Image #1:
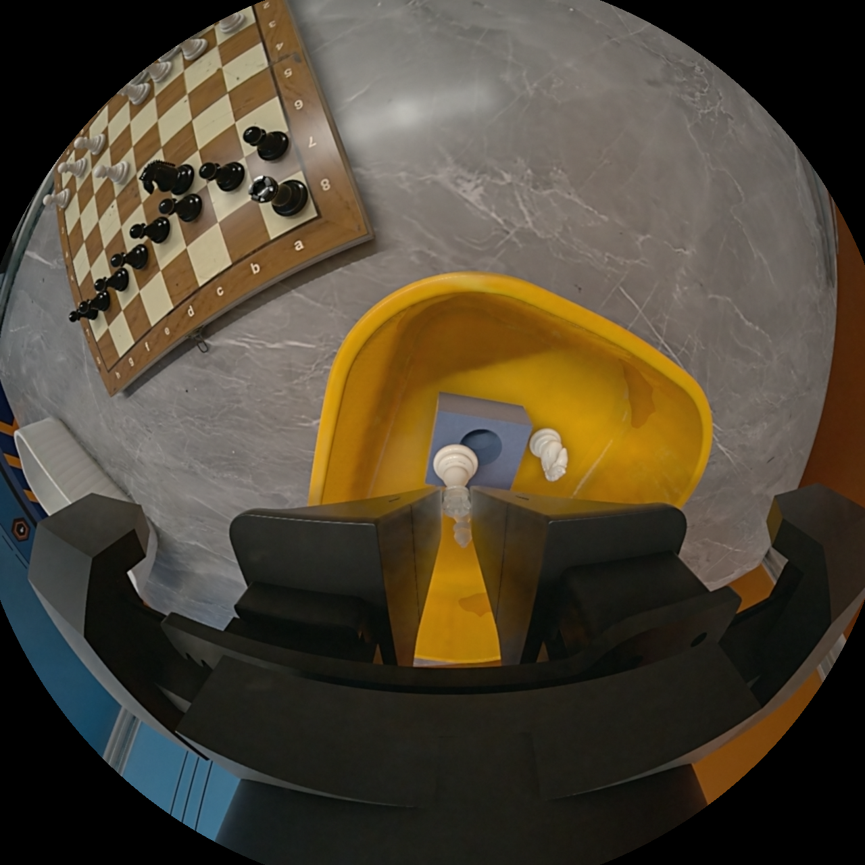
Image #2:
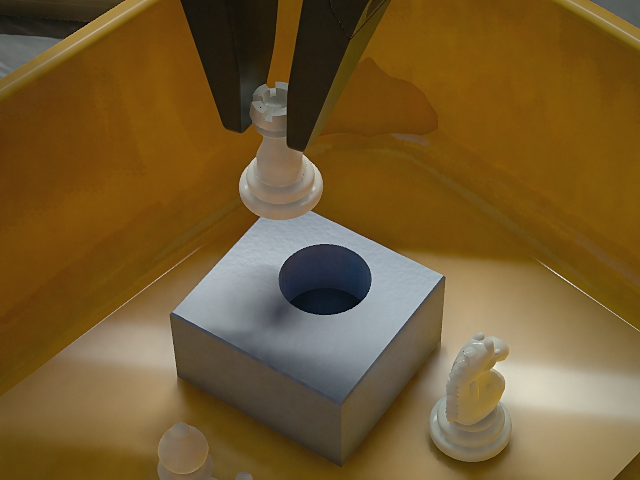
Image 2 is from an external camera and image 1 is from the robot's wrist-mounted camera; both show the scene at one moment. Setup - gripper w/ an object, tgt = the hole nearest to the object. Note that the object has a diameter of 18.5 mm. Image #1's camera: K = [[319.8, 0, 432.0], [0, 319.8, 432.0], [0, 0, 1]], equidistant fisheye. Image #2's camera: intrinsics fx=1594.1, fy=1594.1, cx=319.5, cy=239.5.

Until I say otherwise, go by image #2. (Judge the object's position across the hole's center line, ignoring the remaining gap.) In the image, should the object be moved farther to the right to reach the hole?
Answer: Yes
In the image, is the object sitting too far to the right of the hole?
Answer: No
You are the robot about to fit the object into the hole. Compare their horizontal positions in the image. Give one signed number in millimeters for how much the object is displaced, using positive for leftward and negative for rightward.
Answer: +9.3 mm
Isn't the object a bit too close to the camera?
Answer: No
